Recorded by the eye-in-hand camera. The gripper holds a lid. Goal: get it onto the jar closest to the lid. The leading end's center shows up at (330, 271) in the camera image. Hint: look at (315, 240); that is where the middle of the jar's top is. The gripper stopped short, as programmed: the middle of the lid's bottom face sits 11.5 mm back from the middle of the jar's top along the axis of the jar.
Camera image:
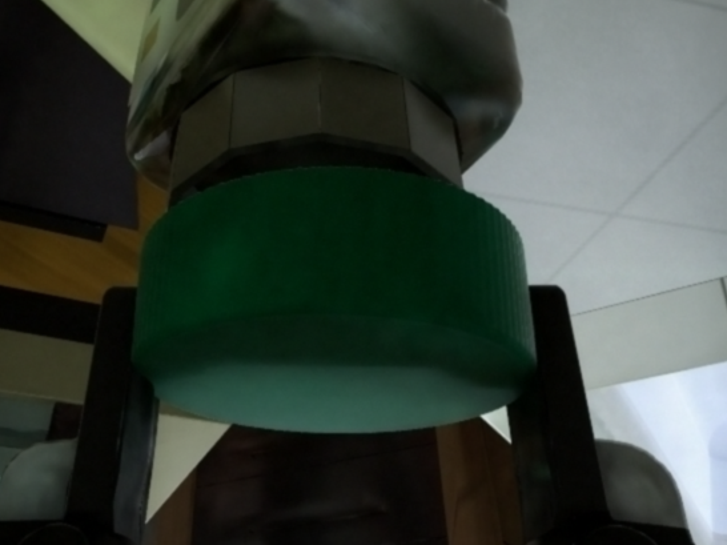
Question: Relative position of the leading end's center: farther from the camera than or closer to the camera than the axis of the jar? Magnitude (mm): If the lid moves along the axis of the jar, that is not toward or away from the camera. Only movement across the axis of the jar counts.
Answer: closer, 6.7 mm
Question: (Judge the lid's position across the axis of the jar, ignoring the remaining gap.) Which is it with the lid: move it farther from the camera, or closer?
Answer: Move it farther from the camera, 6.7 mm.
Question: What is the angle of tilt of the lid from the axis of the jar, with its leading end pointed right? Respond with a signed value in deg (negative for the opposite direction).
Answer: +1
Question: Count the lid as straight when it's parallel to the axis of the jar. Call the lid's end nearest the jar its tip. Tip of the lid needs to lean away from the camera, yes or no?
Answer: Yes
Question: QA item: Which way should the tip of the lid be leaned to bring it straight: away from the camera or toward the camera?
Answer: The tip should be leaned 6° away from the camera.
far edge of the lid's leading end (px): (331, 338)
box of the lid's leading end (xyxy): [141, 164, 523, 338]
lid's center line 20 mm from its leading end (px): (332, 379)
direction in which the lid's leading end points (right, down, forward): [0.01, -0.88, 0.48]
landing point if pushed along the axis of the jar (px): (329, 219)
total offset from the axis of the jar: 7.2 mm
